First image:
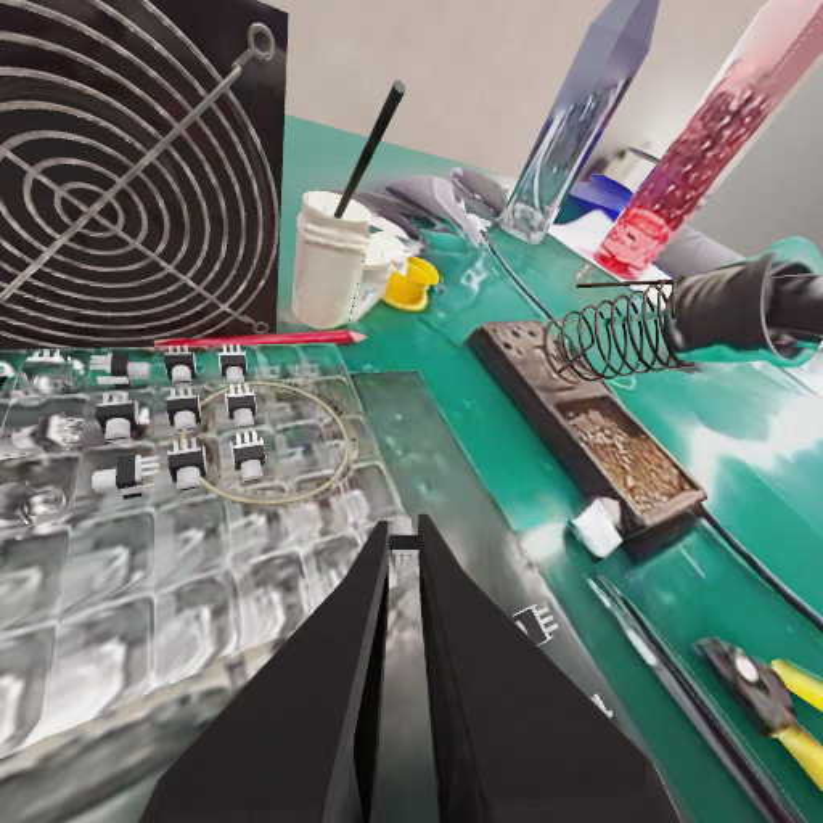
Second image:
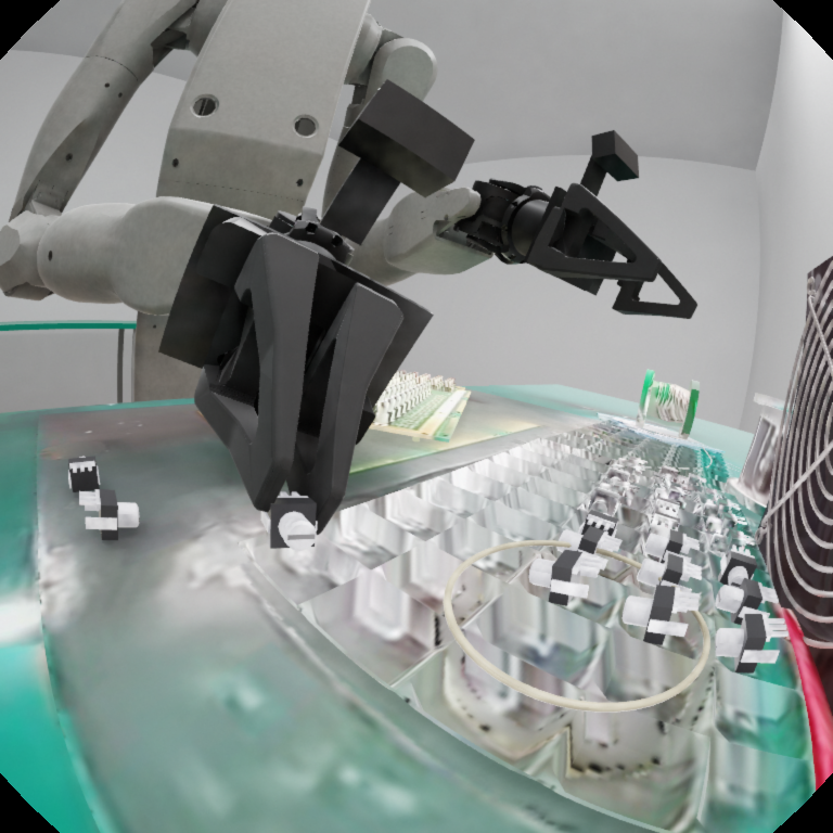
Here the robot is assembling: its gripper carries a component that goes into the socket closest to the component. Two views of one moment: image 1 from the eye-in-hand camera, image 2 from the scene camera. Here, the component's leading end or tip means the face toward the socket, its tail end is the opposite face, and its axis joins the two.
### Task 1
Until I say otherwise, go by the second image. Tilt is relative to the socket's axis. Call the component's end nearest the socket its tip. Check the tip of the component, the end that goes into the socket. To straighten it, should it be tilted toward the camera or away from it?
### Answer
Away from it

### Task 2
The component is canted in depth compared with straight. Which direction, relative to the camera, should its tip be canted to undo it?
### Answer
Away from the camera

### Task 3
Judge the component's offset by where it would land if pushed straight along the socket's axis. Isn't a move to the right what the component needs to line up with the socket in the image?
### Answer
Yes

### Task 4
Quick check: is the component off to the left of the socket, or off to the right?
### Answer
It's off to the left.

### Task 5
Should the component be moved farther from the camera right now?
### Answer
No

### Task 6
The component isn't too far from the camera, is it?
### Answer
Yes, it is.
